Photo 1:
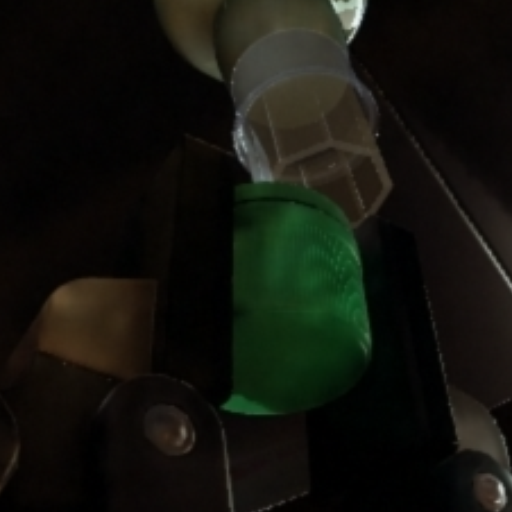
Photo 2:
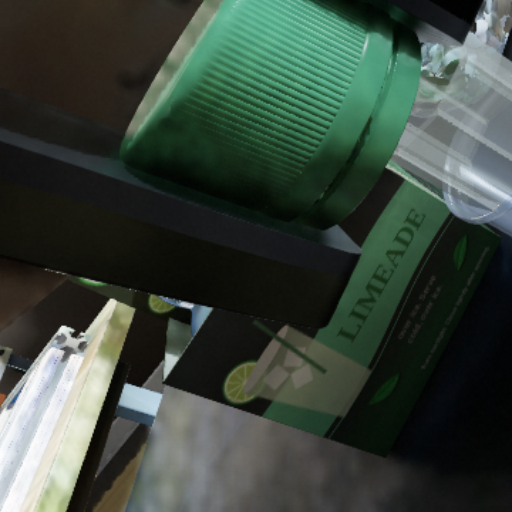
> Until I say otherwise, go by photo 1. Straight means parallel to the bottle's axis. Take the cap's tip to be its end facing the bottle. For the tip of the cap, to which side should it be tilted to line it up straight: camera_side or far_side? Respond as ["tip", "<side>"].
["tip", "camera_side"]
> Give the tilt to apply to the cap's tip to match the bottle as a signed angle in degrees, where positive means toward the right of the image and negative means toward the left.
-6°
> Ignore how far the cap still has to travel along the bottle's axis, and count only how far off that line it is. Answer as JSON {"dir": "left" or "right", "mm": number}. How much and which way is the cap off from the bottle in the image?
{"dir": "left", "mm": 10.5}
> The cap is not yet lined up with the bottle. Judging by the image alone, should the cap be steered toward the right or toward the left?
Toward the right
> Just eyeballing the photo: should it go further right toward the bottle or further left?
It should go further right.
